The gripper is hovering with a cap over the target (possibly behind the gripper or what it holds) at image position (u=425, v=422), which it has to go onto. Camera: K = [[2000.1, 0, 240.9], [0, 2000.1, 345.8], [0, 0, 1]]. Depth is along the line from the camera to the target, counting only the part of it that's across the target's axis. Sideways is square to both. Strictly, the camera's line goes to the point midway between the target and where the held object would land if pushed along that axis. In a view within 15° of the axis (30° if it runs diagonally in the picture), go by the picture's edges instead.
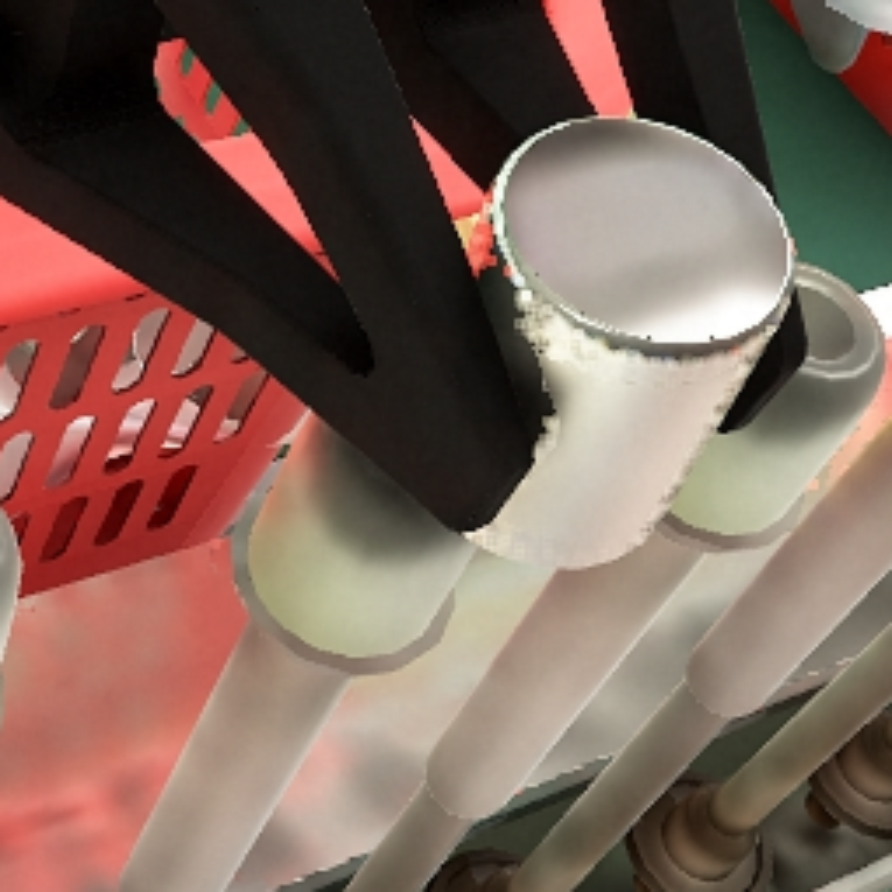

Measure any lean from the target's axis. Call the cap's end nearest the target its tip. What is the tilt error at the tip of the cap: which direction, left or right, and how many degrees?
Right, 4°

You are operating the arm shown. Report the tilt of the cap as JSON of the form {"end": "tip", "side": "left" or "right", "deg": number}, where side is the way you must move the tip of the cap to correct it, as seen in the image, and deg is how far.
{"end": "tip", "side": "left", "deg": 4}

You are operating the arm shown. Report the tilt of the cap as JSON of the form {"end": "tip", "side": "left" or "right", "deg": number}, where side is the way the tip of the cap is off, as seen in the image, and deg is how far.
{"end": "tip", "side": "right", "deg": 4}

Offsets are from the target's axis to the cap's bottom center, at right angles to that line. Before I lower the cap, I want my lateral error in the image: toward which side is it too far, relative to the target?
The right.

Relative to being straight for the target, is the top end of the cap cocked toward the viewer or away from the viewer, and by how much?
Toward the viewer, 5°

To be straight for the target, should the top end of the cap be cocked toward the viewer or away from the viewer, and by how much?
Away from the viewer, 5°
